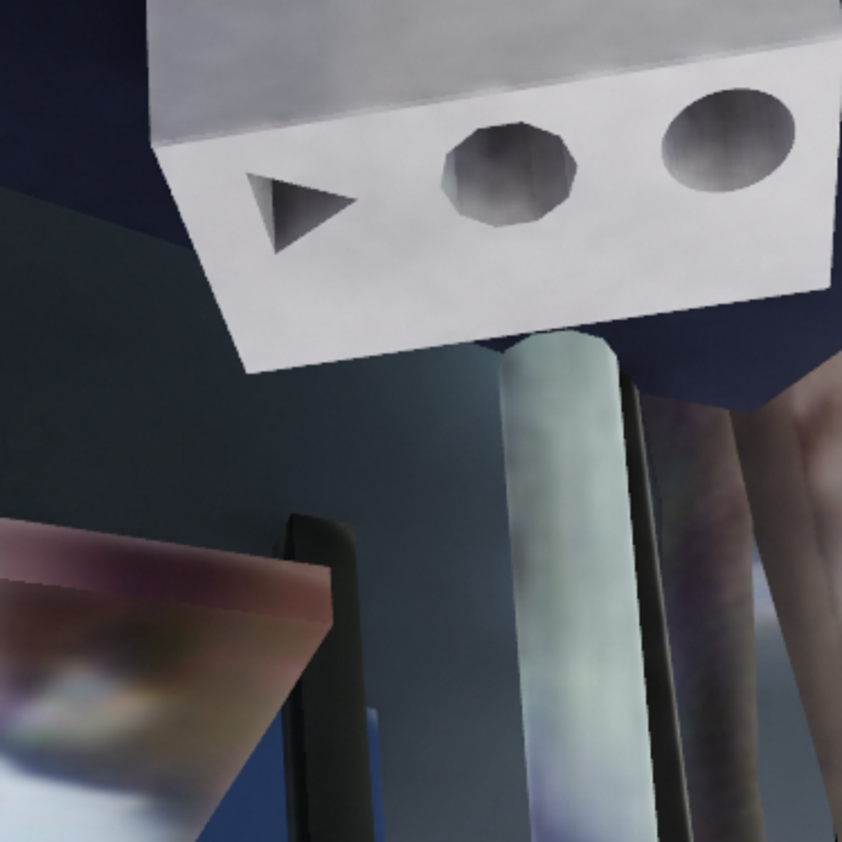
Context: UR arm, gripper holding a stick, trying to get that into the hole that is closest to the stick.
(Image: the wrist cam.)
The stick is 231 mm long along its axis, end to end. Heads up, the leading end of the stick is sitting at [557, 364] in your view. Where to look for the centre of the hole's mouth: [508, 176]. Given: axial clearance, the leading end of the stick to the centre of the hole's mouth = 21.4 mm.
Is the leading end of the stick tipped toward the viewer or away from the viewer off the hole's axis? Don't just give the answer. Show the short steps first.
If it were straight, the stick would be seen about 53° from end-on
It's seen about 59° from end-on
Its rear end leans 59 - 53 = 6° away from the viewer, so its leading end points toward the viewer
So: toward

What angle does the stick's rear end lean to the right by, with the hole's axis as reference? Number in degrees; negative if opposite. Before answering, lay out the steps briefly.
Leading end at [557, 364]
30 mm back along its center line: [577, 623]
If it were straight, that would be at [583, 607]
The difference has a component of 7.3 px to the left
At about 9.56 px/mm, that's 7.3 / 9.56 = 0.8 mm
Its rear end leans asin(0.8 / 30) = 2° that way, so its leading end points to the right
So: -2

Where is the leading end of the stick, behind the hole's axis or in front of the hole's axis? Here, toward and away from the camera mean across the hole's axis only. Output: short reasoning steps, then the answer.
Leading end at [557, 364], hole at [508, 176]
Gap along the axis ≈ 21.4 mm
Pushed straight in, it lands at [540, 203]
Its miss has a component of 30.7 px away from the viewer
Scale that way ≈ 6.69 px/mm
Offset = 30.7 / 6.69 = 4.6 mm
So: behind
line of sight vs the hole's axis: 47°
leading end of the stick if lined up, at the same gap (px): [525, 339]
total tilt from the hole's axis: 7°
